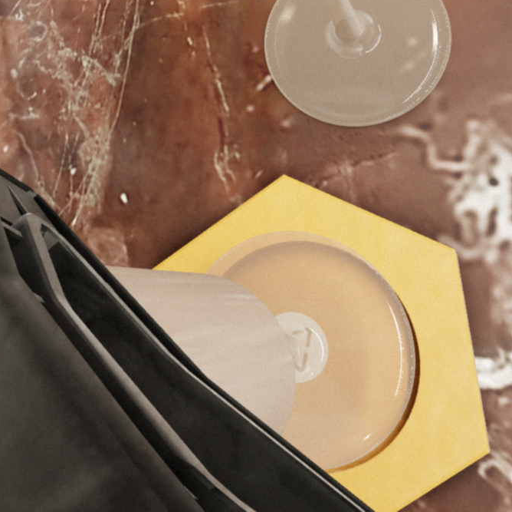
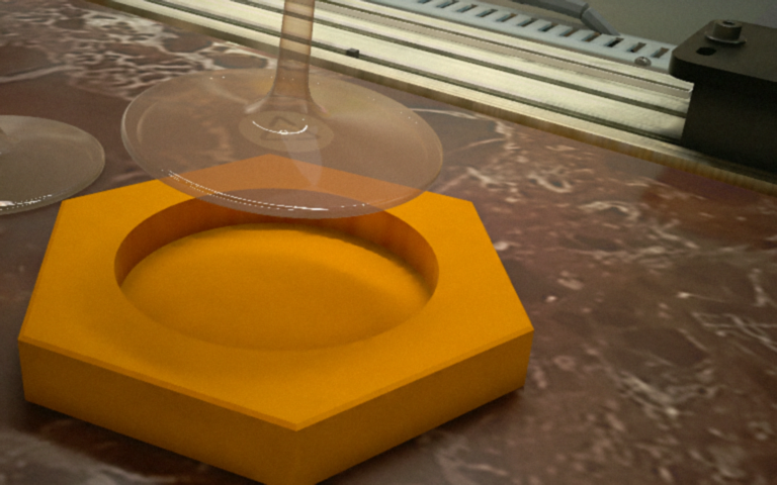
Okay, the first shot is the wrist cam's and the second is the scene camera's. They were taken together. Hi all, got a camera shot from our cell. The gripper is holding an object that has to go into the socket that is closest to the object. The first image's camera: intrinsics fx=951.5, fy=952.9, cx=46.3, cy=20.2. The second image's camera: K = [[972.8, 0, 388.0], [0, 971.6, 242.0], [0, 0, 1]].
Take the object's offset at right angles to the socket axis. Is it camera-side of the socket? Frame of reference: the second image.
No.
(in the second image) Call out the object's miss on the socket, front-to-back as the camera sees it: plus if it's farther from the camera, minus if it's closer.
+3.2 mm
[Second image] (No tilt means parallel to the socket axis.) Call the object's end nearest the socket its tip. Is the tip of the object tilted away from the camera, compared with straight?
Yes
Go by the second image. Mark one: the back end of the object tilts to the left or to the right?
right
